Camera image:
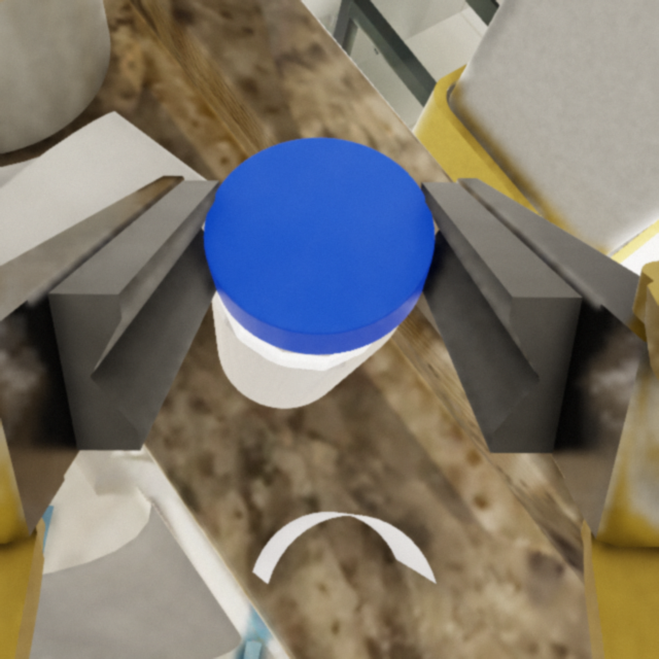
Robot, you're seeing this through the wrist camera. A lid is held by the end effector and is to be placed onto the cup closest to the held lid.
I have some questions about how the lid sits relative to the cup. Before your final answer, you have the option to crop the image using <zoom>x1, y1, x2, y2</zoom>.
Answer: <zoom>190, 70, 530, 410</zoom>
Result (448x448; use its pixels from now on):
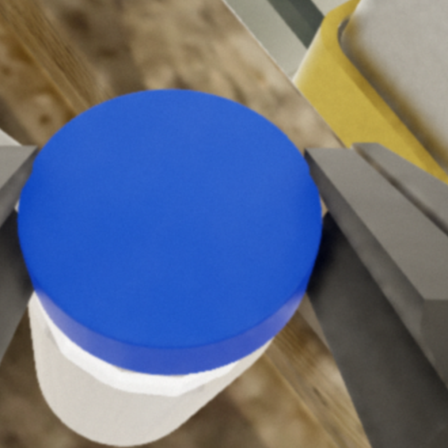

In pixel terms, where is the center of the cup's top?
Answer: [158, 271]

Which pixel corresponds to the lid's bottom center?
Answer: [170, 242]

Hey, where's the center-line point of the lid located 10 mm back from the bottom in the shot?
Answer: [170, 208]

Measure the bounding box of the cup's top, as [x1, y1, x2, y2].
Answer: [38, 166, 271, 385]

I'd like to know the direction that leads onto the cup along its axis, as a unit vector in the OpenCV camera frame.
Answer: [-0.18, 0.30, 0.93]

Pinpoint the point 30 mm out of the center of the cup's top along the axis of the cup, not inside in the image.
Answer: [193, 182]

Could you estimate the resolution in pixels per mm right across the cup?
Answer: 6.0

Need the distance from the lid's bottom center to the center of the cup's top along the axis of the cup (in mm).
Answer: 6 mm

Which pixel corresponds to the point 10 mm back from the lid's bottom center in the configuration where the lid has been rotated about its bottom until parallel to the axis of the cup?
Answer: [181, 214]

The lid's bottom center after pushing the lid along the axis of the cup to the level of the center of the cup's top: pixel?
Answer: [164, 257]

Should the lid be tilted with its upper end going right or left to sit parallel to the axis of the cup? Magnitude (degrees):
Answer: Right, 11 deg

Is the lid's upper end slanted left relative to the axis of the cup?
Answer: Yes

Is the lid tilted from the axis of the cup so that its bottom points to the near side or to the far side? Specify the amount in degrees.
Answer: Near side, 2 deg

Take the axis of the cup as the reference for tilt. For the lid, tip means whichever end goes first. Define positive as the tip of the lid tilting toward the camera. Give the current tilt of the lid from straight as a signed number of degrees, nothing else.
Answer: 2

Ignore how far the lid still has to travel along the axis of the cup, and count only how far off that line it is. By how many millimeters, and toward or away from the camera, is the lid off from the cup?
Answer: 3 mm away from the camera.

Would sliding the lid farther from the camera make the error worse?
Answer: Yes
